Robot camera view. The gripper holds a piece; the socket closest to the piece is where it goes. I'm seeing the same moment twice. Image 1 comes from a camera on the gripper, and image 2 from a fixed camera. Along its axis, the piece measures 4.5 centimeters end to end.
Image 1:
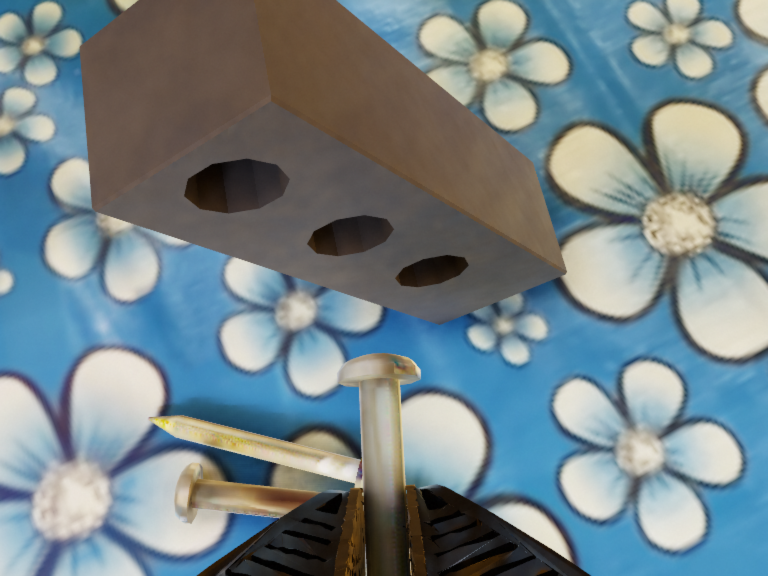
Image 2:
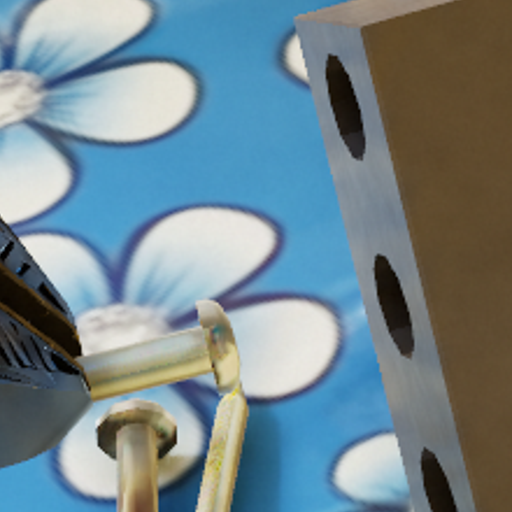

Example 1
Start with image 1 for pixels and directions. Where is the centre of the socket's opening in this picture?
(350, 236)

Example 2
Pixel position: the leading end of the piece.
(378, 356)

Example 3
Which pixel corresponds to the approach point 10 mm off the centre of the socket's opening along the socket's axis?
(363, 297)

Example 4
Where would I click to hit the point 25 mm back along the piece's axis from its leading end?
(387, 544)

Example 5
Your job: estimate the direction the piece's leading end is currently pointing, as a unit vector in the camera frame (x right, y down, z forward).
[-0.05, -0.96, 0.28]

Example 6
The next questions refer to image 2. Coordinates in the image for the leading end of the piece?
(235, 342)

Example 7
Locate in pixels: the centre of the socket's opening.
(393, 306)

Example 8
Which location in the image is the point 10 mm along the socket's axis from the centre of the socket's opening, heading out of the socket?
(315, 329)

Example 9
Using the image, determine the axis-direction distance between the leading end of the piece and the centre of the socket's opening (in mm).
19.9 mm

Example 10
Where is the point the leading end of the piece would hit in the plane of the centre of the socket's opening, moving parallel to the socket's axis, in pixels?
(393, 295)

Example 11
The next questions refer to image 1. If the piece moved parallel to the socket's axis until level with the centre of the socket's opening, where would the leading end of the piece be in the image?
(351, 230)

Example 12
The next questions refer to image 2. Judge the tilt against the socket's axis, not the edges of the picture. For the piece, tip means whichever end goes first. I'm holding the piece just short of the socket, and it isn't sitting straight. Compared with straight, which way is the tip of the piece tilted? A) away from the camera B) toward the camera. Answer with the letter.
B

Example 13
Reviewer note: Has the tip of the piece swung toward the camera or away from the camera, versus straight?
The tip has swung 10° toward the camera.

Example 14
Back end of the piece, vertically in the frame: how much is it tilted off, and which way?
2°, up

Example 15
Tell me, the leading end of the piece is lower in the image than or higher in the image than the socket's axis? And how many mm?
higher, 1.3 mm

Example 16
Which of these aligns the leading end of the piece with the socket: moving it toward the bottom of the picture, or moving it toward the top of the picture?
down

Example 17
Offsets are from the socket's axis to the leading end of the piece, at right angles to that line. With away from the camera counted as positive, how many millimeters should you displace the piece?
1.6 mm

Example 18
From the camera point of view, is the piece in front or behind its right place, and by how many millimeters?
In front, 1.6 mm

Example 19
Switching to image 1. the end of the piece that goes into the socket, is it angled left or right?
right

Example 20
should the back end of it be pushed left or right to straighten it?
right
